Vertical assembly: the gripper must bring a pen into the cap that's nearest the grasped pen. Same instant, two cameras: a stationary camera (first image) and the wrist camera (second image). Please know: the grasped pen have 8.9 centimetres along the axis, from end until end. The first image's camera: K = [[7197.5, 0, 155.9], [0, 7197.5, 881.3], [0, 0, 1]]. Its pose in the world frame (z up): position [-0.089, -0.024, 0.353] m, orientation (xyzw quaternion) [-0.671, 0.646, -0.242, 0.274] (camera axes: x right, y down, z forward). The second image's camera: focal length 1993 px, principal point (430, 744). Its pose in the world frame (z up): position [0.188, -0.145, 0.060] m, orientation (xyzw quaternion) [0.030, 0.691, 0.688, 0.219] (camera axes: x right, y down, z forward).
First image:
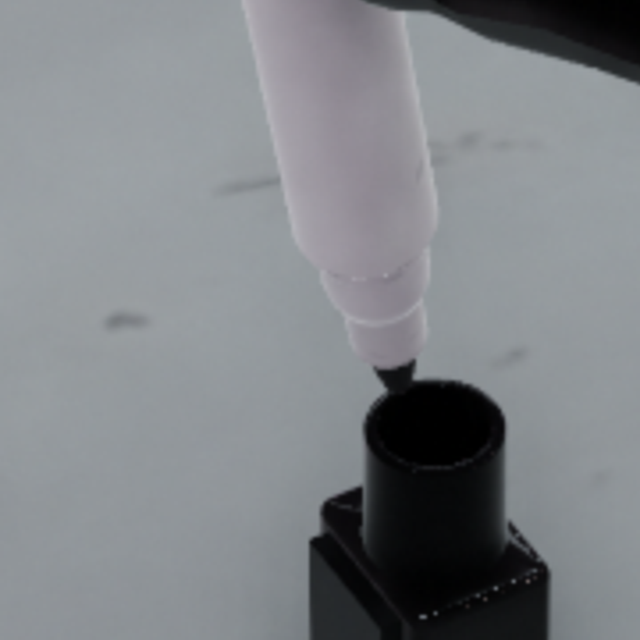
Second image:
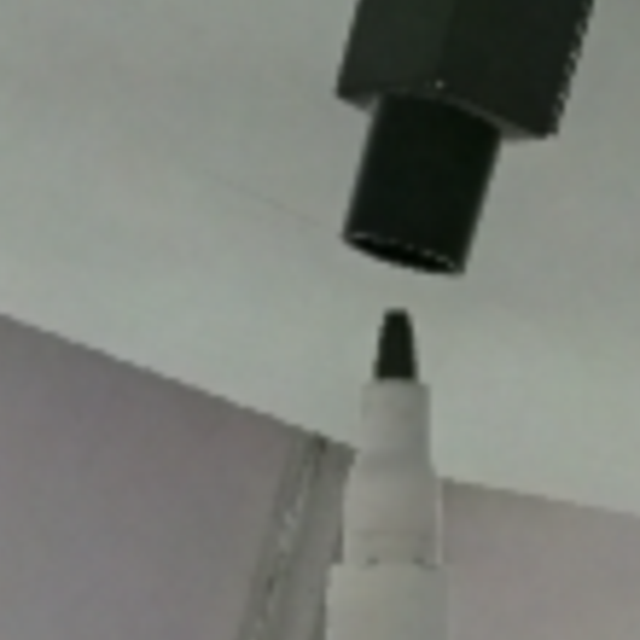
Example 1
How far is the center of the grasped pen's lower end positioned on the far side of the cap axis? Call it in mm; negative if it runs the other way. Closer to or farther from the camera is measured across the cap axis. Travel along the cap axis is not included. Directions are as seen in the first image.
0
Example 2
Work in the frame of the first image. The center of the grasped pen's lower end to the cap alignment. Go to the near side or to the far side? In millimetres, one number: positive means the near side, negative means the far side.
0
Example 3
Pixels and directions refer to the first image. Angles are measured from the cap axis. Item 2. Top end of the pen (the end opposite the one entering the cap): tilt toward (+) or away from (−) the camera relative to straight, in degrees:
13°
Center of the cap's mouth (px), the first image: (434, 426)
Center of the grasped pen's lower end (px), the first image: (398, 383)
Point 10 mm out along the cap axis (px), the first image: (434, 311)
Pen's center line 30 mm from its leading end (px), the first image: (343, 106)
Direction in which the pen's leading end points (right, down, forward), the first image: [0.14, 0.50, 0.86]
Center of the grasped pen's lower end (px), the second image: (396, 310)
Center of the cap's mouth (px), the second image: (402, 255)
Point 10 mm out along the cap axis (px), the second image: (365, 394)
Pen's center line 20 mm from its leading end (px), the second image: (391, 590)
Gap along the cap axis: 3 mm
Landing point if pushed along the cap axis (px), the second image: (409, 264)
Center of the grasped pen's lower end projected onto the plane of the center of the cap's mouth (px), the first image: (398, 421)
